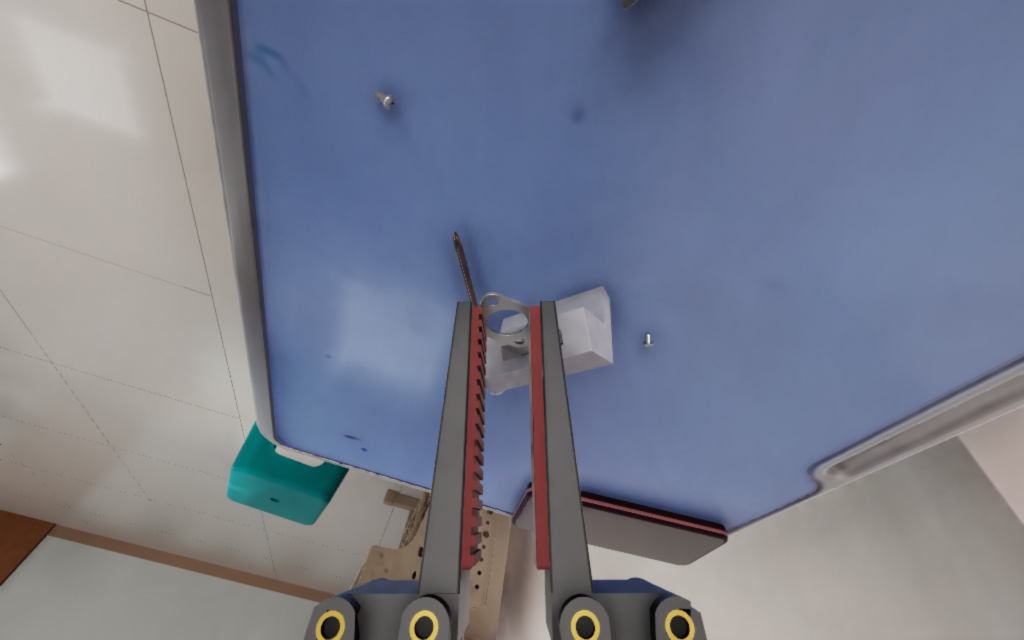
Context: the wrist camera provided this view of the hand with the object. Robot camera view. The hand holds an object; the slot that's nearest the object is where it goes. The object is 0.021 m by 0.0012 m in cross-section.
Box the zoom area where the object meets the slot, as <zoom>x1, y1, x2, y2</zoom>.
<zoom>450, 270, 620, 440</zoom>
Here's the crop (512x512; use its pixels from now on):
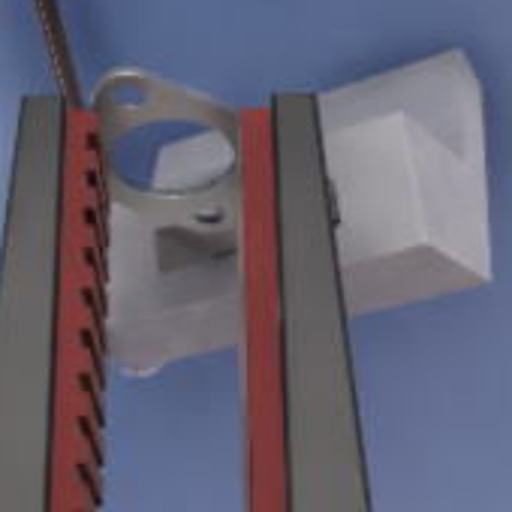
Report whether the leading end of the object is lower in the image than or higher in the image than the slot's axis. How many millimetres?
Lower, 1.2 mm
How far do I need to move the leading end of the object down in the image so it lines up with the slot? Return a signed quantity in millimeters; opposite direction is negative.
-1.2
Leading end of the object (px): (221, 228)
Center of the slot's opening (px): (243, 227)
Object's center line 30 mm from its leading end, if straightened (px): (78, 164)
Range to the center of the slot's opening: 15.6 cm
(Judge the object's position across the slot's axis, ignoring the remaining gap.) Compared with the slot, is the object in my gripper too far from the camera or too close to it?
It's too close to the camera.
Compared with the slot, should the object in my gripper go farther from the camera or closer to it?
It should go farther from the camera.
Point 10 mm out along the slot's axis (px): (205, 209)
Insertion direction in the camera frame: [0.49, 0.26, 0.83]
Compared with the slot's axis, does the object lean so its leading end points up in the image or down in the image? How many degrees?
Down, 19°
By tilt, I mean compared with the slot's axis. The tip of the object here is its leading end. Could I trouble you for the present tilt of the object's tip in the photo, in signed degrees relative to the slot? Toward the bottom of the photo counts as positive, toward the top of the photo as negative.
+19°
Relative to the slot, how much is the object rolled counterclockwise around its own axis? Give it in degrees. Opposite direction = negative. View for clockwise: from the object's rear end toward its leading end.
1
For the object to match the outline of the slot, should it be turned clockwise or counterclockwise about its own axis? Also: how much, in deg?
Clockwise, 1°
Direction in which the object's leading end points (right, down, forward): [0.38, 0.57, 0.73]
